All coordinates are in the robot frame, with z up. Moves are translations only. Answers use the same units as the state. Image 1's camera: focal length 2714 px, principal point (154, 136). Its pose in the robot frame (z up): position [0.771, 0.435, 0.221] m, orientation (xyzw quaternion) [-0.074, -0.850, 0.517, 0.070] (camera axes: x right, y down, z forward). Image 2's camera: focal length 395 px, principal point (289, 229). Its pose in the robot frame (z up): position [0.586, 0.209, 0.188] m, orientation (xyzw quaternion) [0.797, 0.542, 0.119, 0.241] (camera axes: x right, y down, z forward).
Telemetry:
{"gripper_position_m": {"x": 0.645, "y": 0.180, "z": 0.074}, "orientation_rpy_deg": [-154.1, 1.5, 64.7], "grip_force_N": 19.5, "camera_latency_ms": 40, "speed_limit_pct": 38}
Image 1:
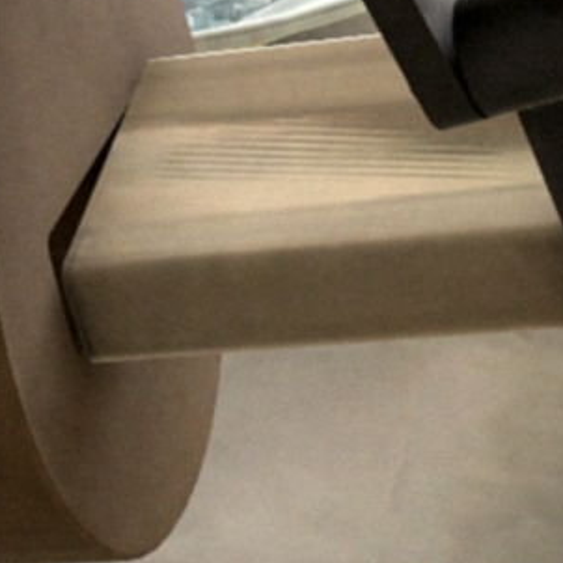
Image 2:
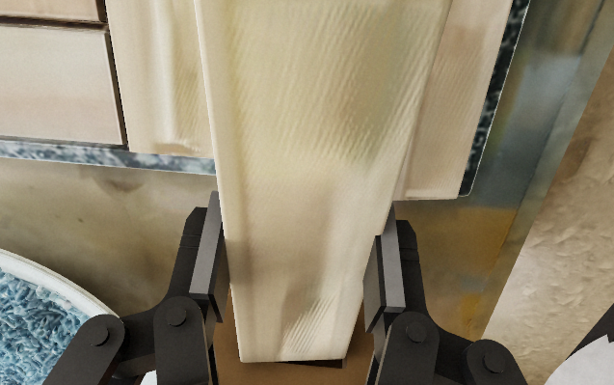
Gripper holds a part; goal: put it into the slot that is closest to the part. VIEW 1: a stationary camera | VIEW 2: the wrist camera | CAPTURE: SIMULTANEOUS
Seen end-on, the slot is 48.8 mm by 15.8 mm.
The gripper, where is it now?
{"x": 0.645, "y": 0.180, "z": 0.074}

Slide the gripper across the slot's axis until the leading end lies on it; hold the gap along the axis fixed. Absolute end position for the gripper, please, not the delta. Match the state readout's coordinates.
{"x": 0.645, "y": 0.180, "z": 0.074}
